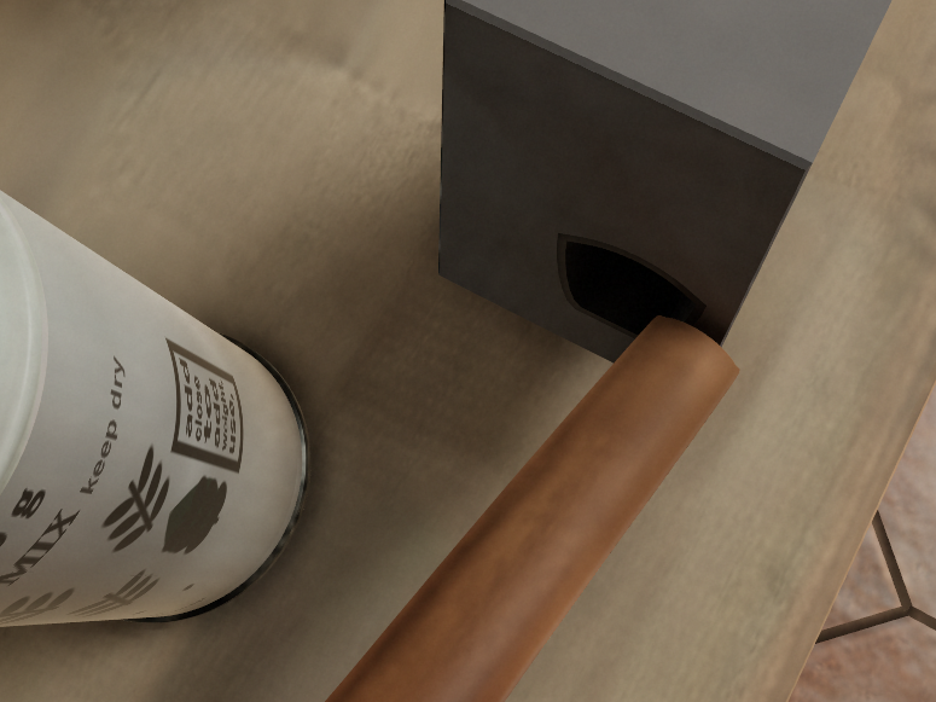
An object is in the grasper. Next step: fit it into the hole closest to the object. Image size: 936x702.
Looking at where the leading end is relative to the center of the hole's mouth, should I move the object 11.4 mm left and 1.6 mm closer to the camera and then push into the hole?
No. Swing the object's back end 10° right and 8° farther from the camera, pivoting on its leading end. Then make that move, and guide it straight in.
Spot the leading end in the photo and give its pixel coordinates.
[691, 358]
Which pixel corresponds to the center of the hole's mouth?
[624, 293]
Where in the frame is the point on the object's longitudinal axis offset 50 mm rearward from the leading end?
[447, 667]
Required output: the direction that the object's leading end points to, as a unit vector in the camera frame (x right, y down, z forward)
[0.57, -0.59, 0.58]
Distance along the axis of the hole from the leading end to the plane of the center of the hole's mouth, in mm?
2.9 mm
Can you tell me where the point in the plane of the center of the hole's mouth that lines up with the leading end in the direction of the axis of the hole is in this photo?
[700, 340]
